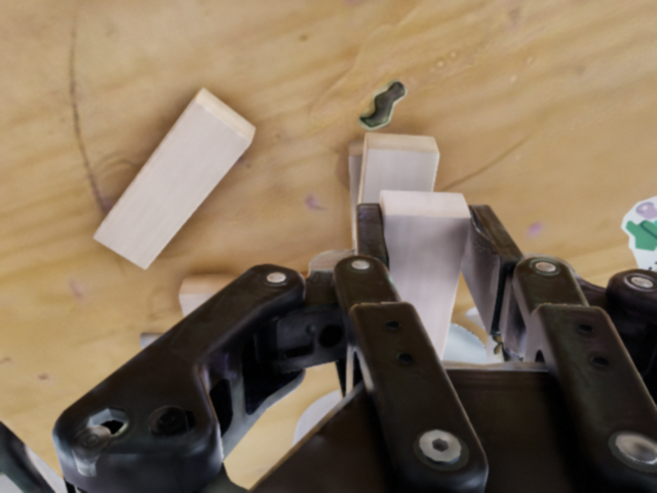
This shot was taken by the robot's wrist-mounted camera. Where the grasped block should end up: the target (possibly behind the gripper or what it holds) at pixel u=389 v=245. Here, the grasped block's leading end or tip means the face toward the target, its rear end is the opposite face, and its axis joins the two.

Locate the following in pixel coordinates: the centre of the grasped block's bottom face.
(406, 290)

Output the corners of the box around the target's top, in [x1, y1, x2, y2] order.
[347, 147, 441, 324]

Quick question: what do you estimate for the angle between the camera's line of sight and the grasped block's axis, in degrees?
39°

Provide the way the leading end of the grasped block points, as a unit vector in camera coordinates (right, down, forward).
[0.01, -0.56, 0.83]

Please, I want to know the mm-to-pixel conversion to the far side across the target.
2.2

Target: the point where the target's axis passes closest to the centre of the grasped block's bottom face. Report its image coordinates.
(394, 287)

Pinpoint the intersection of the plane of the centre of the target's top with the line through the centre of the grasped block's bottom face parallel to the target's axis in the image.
(400, 248)

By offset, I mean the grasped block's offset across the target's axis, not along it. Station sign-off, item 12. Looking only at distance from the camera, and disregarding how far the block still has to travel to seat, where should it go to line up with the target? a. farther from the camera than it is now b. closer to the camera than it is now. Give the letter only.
b

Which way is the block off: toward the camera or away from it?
Away from the camera, 2 mm.

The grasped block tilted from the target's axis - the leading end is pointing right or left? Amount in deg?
left, 1°

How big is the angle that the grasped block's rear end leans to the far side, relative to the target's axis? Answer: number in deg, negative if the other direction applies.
0

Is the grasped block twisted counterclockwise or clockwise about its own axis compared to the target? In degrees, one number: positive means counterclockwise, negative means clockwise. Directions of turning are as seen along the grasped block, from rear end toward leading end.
1
